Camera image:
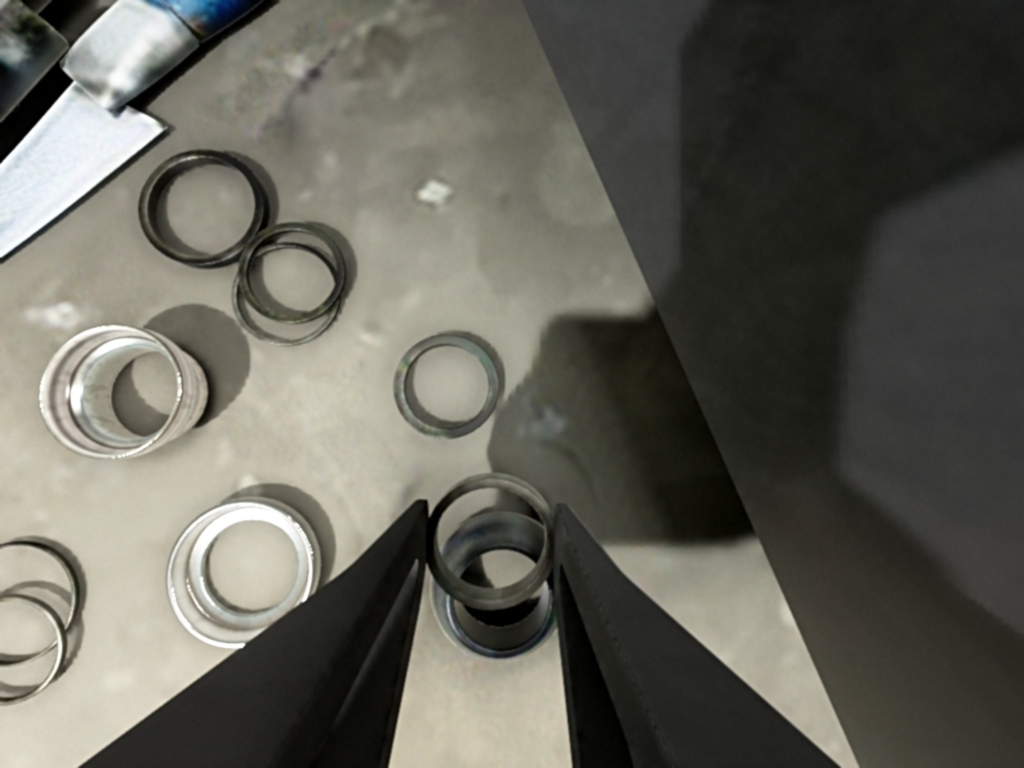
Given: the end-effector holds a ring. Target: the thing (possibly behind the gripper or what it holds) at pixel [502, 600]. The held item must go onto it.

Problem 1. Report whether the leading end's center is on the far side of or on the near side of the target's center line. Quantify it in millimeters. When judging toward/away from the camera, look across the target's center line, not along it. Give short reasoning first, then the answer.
Leading end at [491, 535], target at [502, 600]
Gap along the axis ≈ 17.2 mm
Pushed straight on, it lands at [491, 519]
Its miss has a component of 81.0 px to the near side
Scale that way ≈ 3.26 px/mm
Offset = 81.0 / 3.26 = 24.8 mm
=> 24.8 mm to the near side
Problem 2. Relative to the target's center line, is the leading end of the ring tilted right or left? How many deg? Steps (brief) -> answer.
Leading end at [491, 535]
10 mm back along its center line: [490, 551]
If it were straight, that would be at [491, 546]
The difference has a component of 1.5 px left
At about 3.99 px/mm, that's 1.5 / 3.99 = 0.4 mm
Its tail end leans asin(0.4 / 10) = 2° that way, so its leading end points right
=> 2 degrees right
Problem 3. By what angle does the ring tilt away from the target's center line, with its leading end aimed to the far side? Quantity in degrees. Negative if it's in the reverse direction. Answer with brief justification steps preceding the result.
Leading end at [491, 535]
10 mm back along its center line: [490, 551]
If it were straight, that would be at [491, 546]
The difference has a component of 4.7 px to the far side
At about 4.09 px/mm, that's 4.7 / 4.09 = 1.1 mm
Its tail end leans asin(1.1 / 10) = 6° that way, so its leading end points to the near side
=> -6
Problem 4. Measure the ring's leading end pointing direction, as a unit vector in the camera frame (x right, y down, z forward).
[-0.02, -0.03, 1.00]
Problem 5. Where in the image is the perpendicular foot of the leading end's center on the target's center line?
[503, 628]
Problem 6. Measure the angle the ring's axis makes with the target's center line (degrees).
7
